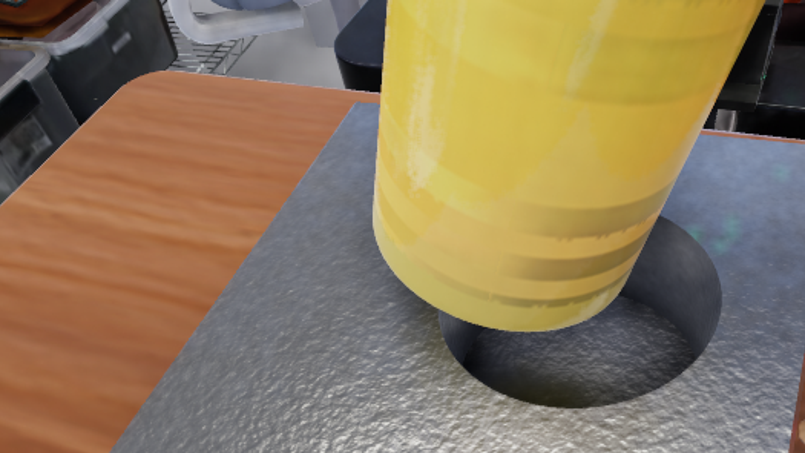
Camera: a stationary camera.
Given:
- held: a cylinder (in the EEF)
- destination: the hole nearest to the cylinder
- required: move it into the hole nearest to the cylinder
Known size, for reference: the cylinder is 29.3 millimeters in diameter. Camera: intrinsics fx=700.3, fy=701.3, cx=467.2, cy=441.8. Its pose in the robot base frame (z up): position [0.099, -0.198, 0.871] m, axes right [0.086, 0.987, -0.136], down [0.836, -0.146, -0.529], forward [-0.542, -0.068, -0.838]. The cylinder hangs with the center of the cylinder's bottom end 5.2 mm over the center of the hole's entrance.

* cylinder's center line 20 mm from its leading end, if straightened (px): (481, 60)

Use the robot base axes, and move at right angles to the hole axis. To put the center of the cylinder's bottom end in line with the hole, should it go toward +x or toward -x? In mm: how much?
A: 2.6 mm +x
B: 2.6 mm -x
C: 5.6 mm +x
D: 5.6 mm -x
C
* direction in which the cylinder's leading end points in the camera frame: [-0.17, 0.52, 0.83]

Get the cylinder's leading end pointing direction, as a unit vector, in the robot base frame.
[-0.03, -0.30, -0.95]
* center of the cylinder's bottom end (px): (503, 235)

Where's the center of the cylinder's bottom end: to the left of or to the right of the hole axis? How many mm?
left, 7.7 mm

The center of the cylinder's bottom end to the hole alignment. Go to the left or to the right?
right
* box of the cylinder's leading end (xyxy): [372, 151, 626, 334]
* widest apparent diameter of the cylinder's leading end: 261 px
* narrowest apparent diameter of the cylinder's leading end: 175 px
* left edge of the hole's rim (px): (437, 306)

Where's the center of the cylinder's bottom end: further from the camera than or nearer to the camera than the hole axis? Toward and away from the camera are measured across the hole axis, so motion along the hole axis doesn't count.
further

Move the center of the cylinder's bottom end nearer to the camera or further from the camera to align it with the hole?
nearer
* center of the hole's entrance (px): (575, 293)
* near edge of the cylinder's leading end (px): (505, 334)

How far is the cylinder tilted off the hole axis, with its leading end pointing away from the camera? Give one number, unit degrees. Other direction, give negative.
0
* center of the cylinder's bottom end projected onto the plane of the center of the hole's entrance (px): (507, 269)

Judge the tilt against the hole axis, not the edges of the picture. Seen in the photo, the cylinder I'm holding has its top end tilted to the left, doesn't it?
No

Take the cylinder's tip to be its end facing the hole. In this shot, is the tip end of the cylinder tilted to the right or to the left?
It's tilted to the left.
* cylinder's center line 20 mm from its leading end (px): (550, 61)

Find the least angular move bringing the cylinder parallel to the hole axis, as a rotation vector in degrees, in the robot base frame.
[17, -2, 0]
